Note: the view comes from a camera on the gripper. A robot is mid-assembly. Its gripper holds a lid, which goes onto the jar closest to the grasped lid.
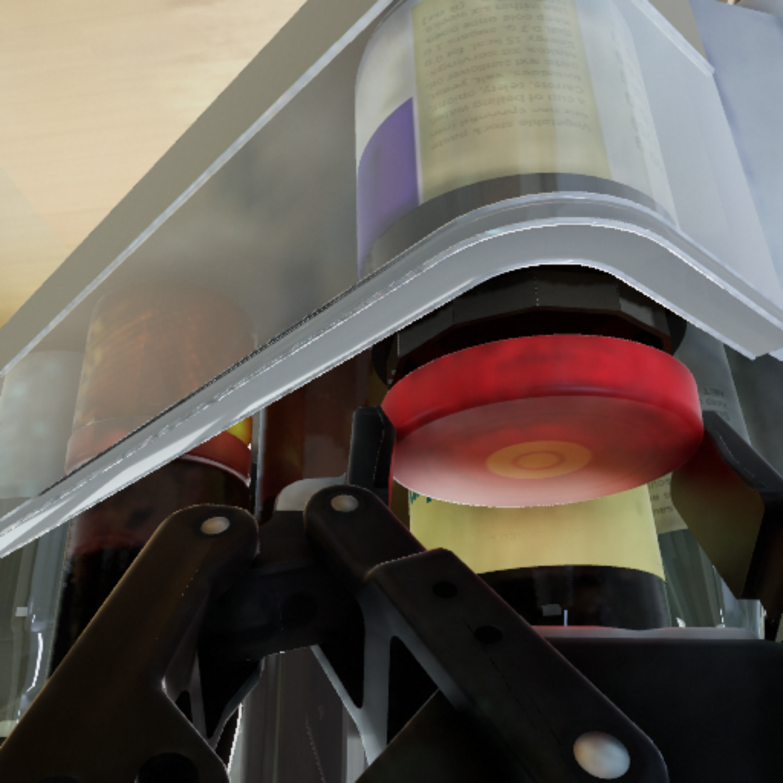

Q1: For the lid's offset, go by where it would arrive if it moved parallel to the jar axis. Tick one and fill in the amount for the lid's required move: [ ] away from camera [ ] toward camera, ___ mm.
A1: Toward camera, 6.1 mm
